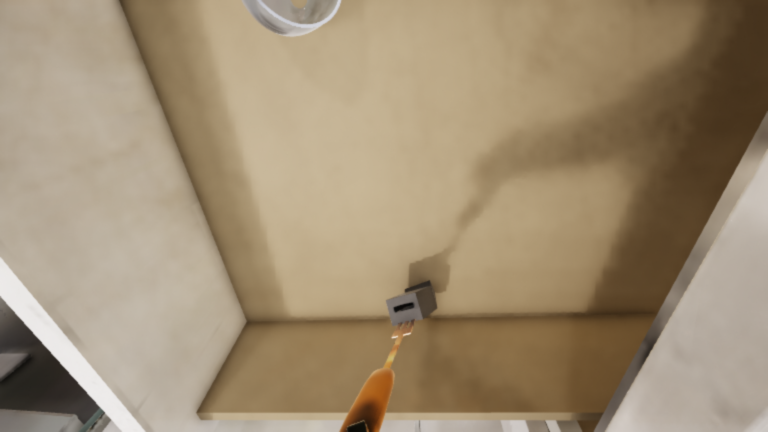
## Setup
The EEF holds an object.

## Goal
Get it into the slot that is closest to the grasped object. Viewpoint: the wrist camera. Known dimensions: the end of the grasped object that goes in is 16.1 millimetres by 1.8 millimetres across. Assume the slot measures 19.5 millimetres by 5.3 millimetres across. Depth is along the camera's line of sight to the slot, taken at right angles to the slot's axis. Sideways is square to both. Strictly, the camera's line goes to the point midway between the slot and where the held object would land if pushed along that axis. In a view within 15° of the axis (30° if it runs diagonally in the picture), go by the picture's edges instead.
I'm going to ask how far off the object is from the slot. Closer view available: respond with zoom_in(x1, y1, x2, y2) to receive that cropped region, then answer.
zoom_in(360, 280, 460, 380)
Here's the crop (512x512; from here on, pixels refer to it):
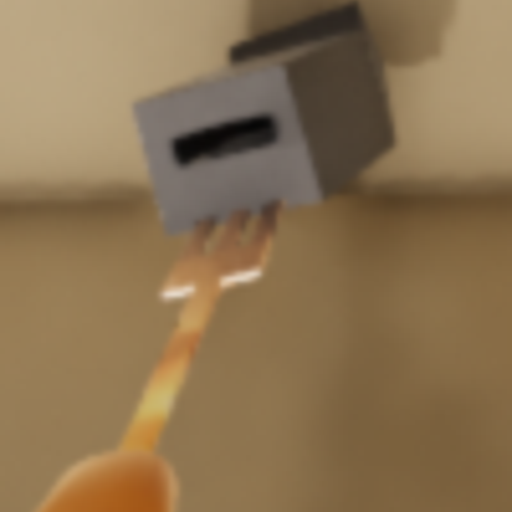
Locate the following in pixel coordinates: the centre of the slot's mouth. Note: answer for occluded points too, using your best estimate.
(223, 140)
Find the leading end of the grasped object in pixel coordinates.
(241, 211)
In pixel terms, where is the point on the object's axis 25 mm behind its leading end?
(211, 282)
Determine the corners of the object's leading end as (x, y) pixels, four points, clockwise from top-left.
(198, 218), (283, 197), (286, 204), (200, 225)
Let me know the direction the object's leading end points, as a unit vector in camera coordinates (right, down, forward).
[0.26, -0.08, 0.96]
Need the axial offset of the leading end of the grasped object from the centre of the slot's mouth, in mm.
13
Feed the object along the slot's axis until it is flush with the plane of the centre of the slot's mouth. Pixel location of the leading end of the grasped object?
(265, 195)
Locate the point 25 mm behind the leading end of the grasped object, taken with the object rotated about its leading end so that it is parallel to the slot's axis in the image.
(188, 247)
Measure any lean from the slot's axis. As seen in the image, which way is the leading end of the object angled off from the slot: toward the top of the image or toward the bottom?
top
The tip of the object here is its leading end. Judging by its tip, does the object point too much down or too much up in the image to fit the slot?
up
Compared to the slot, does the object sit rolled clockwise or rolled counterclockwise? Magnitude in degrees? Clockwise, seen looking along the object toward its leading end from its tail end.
0 degrees
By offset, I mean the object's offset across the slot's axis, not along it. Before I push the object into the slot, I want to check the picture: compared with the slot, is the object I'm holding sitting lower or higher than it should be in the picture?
lower
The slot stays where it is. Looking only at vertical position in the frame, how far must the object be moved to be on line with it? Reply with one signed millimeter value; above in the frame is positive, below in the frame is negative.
+11 mm
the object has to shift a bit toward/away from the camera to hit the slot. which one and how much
away, 2 mm
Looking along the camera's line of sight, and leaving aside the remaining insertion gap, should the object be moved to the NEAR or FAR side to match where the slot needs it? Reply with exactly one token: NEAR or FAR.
FAR
